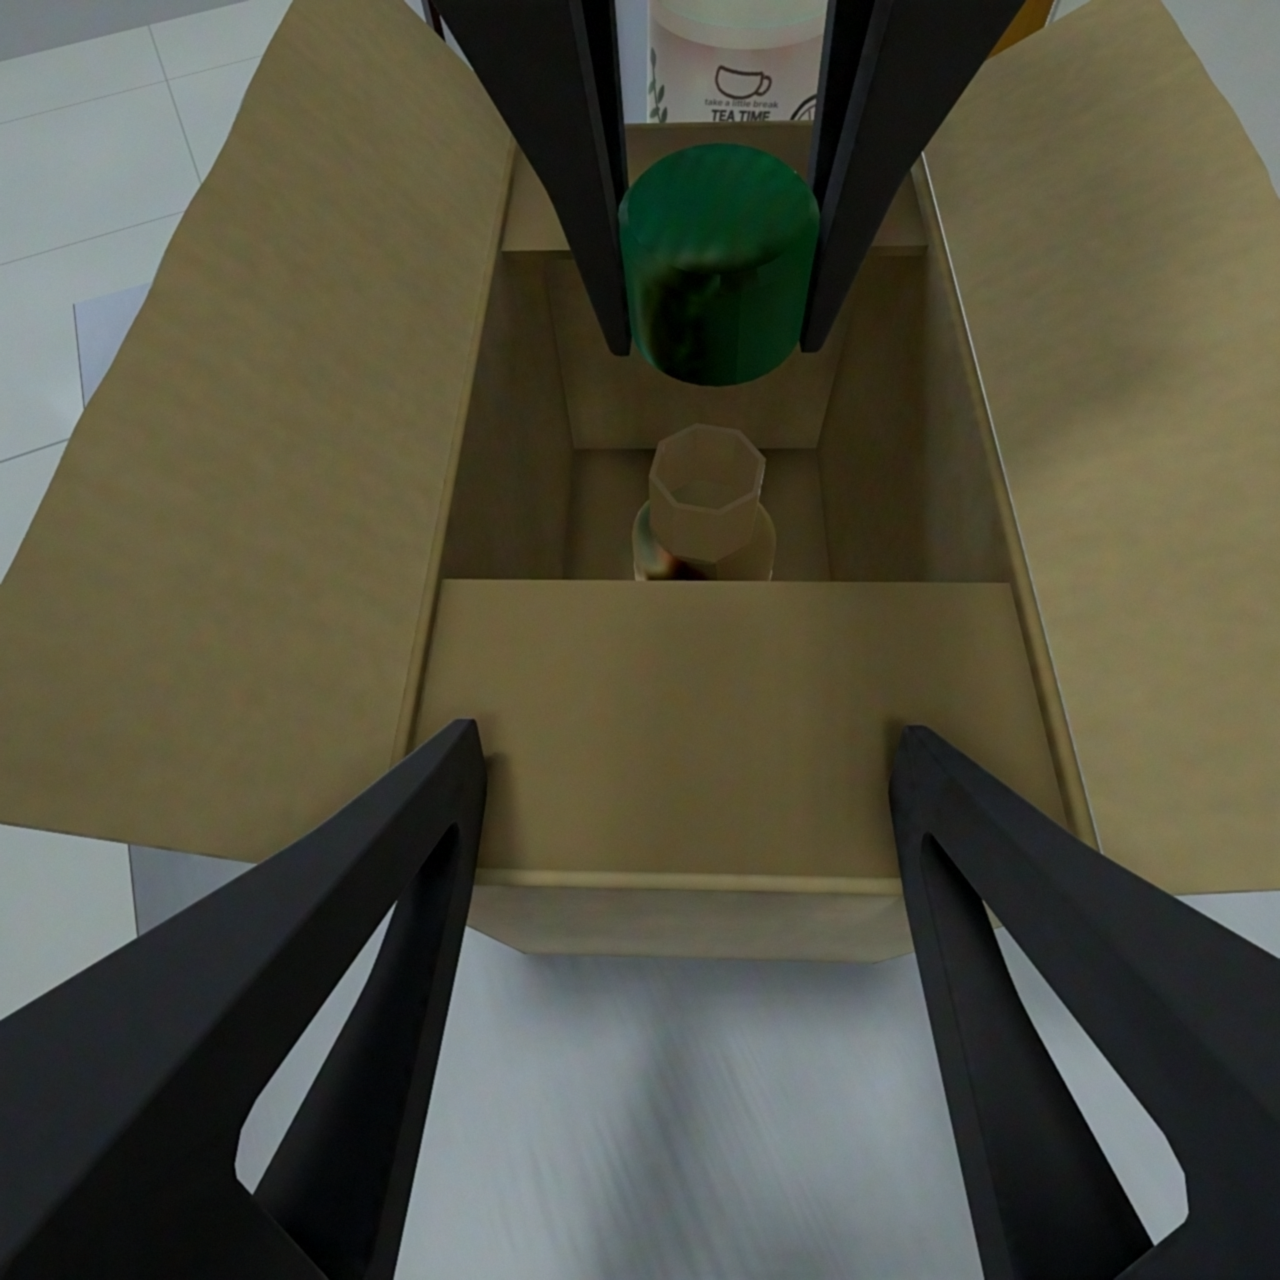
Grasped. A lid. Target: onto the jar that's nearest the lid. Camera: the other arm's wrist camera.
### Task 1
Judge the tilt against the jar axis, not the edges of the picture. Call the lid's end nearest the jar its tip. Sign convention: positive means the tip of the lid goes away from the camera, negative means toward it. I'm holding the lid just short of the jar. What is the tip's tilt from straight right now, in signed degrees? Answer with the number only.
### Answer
8

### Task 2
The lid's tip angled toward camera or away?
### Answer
away

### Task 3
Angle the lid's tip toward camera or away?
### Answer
toward

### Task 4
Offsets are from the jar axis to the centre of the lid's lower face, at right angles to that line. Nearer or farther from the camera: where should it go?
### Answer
nearer
